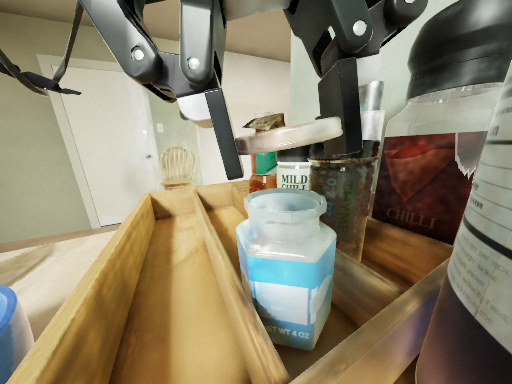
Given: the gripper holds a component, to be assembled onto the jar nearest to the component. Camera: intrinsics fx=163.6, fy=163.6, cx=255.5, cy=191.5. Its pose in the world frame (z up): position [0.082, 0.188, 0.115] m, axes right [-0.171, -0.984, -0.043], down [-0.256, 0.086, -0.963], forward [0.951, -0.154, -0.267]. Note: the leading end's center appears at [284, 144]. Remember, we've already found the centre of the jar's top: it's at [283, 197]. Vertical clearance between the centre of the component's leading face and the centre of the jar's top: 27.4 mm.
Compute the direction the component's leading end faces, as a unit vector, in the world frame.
[0.03, -0.16, -0.99]

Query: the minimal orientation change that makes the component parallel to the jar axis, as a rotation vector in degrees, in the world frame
[9, 1, 0]

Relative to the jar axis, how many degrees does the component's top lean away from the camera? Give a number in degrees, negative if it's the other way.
-4

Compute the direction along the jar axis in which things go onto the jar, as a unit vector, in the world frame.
[0.00, 0.00, -1.00]

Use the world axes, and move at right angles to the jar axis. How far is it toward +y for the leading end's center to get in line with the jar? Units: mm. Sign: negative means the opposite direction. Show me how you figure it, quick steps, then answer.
Move to the right ≈ -0.4 mm, along [-0.33, -0.94, 0.00]
Move further from the camera ≈ 0.0 mm, along [0.94, -0.33, 0.00]
y: -0.4 × -0.94 + 0.0 × -0.33 = 0.4 mm
So: 0.4

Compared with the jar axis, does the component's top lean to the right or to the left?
left

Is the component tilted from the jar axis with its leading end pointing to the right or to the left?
right

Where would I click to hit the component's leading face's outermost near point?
[285, 149]

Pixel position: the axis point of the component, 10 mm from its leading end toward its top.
[281, 122]

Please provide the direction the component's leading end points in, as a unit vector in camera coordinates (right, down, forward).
[0.20, 0.93, 0.31]

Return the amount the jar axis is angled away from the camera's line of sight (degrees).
72°

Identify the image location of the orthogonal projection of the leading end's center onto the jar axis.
[283, 144]

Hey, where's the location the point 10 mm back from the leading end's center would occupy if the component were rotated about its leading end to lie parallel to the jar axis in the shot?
[284, 122]

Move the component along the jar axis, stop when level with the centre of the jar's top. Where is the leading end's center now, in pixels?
[284, 197]

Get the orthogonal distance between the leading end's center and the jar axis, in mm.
0.4 mm
